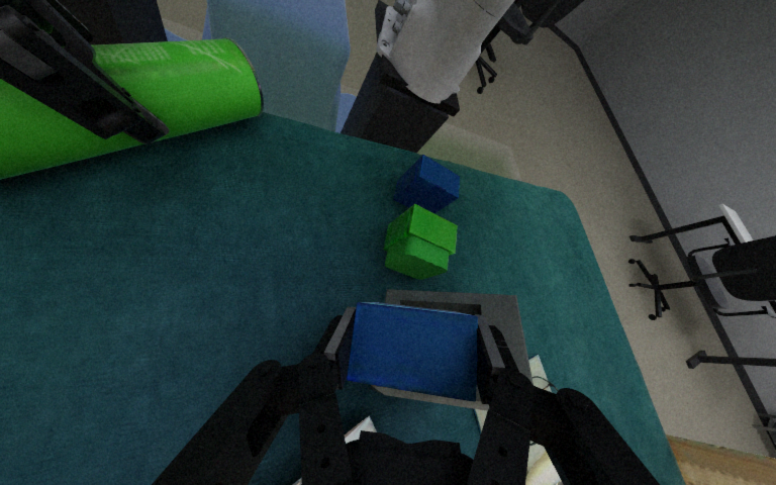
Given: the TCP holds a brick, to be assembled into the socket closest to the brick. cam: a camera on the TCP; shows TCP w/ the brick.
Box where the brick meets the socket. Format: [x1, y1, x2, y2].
[310, 200, 580, 470]
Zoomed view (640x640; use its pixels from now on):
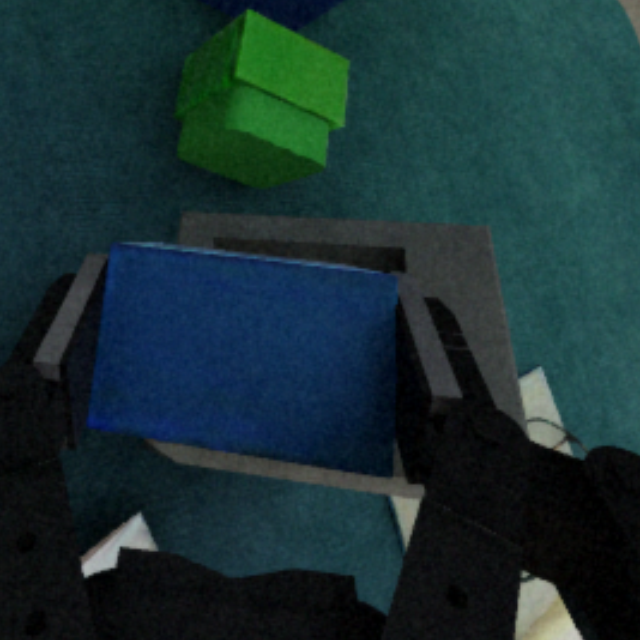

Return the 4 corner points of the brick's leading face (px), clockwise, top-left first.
[149, 241], [345, 264], [339, 395], [134, 365]

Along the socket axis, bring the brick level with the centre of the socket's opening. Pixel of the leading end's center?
[244, 328]

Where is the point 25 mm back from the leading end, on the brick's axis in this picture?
[239, 325]

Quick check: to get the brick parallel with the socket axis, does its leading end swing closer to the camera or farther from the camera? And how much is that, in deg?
25° closer

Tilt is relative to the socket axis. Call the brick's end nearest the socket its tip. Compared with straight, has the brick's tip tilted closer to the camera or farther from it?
Farther from the camera.

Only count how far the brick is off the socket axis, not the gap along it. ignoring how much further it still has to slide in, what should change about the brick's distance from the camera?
make it farther

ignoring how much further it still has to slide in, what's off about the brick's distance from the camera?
it's too close

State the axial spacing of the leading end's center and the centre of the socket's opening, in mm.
14.0

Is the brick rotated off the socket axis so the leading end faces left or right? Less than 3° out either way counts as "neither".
neither

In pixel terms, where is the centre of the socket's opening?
[303, 301]

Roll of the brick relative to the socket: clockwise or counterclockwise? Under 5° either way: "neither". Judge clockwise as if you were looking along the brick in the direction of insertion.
neither

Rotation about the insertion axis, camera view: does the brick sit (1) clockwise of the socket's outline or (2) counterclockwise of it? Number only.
1

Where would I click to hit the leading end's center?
[240, 314]
